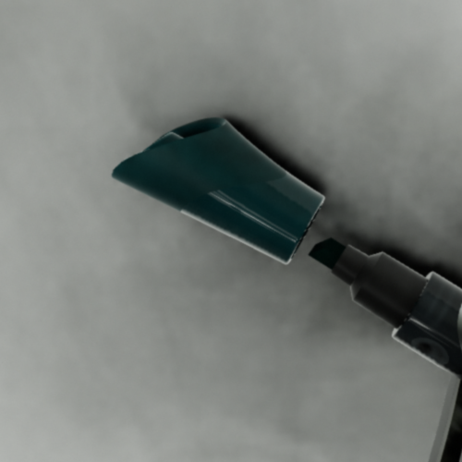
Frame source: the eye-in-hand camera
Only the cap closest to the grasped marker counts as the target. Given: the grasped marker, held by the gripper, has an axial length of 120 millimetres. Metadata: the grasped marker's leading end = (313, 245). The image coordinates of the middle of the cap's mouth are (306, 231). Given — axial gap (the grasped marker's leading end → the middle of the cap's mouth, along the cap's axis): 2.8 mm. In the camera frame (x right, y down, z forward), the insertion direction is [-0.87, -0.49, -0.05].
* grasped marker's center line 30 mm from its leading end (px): (433, 319)
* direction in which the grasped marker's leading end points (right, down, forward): [-0.85, -0.53, 0.01]
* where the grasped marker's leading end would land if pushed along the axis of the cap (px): (302, 239)
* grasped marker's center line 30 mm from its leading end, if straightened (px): (435, 313)

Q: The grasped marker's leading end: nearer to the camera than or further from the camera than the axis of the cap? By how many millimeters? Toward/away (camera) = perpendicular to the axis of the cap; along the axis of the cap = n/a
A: Unclear from this view: probably between 17.0 mm nearer and 9.0 mm further. I'd look again from closer, or from another side.

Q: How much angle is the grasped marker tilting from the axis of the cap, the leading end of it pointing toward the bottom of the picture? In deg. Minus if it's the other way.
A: -3

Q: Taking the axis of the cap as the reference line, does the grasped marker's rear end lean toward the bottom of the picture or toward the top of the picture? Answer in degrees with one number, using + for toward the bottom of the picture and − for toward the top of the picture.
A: 3

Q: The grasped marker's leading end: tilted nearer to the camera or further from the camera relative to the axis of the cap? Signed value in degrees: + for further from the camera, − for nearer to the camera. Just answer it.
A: 3
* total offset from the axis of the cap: 3.2 mm
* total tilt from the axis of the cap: 4°
